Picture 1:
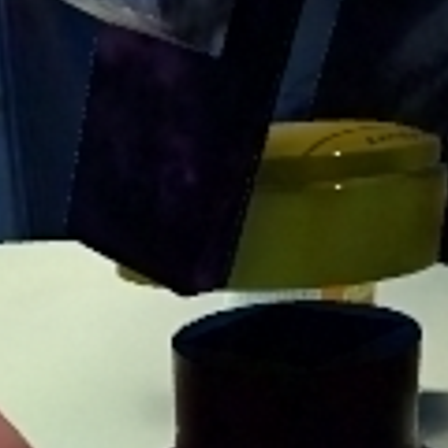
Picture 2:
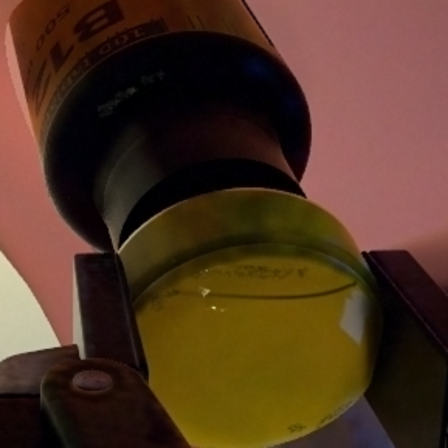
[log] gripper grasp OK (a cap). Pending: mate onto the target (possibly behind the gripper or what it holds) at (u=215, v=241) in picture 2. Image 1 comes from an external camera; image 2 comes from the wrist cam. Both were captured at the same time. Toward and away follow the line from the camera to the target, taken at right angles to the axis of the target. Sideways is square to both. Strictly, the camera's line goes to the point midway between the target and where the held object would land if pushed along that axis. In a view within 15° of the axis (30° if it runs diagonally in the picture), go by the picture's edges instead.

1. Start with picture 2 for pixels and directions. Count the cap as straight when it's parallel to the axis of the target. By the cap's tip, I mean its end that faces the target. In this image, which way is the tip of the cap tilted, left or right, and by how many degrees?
Right, 4.9 degrees
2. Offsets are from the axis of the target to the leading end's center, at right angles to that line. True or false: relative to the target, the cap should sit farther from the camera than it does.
False
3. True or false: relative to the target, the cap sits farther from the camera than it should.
True
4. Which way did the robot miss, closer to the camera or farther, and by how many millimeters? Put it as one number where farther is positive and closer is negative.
+2.9 mm
